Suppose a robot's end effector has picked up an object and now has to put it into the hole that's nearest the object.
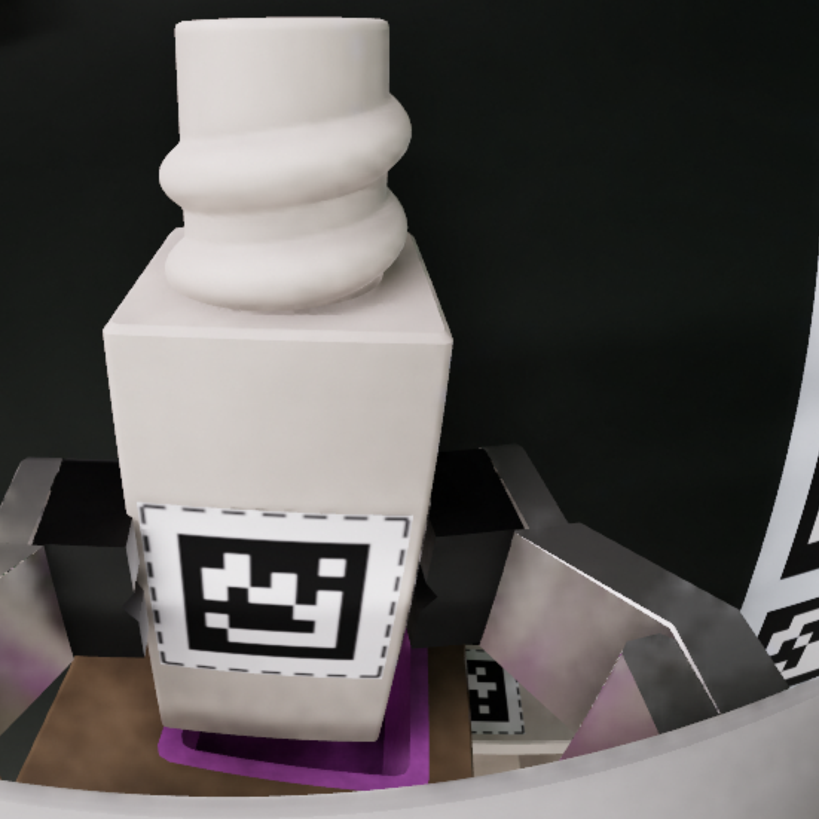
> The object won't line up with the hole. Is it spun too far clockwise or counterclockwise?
It's spun 3.1° too far counterclockwise.

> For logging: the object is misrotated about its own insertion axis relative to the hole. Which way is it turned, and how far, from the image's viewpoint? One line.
counterclockwise 3.1 degrees

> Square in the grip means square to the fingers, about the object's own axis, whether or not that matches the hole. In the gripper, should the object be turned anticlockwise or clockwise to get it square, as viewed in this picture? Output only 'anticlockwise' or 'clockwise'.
anticlockwise

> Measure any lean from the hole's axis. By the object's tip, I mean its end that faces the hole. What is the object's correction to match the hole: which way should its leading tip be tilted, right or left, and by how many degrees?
Left, 3.9 degrees

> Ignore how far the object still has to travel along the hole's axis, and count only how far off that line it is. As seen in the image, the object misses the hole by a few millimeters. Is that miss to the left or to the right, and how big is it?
To the left, 5 mm

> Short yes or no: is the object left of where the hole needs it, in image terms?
Yes

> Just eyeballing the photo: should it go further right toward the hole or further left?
It should go further right.
